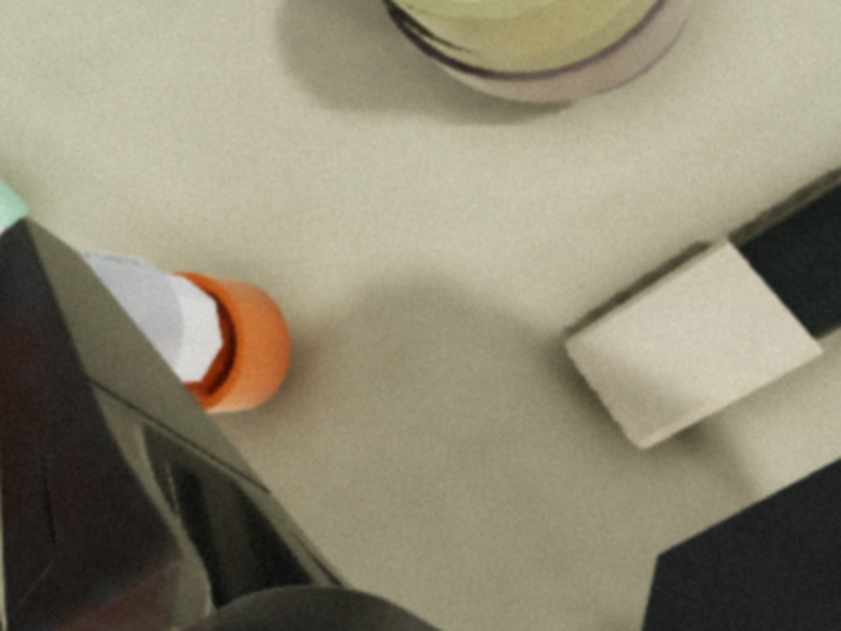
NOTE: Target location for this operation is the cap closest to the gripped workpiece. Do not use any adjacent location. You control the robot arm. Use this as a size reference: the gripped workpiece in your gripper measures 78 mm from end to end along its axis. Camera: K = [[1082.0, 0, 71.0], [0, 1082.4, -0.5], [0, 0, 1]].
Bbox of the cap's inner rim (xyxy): [134, 282, 236, 402]
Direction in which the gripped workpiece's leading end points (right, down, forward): [0.54, 0.27, 0.80]
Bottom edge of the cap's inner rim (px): (183, 403)
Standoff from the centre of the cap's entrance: 2.5 mm
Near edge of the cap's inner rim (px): (237, 344)
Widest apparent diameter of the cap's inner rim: 120 px
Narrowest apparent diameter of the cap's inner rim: 102 px
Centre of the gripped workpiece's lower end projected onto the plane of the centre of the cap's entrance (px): (181, 331)
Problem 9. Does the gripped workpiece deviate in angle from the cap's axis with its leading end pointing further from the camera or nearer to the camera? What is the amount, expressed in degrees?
Further, 0.8 deg
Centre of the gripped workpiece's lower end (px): (173, 331)
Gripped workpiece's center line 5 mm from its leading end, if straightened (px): (158, 330)
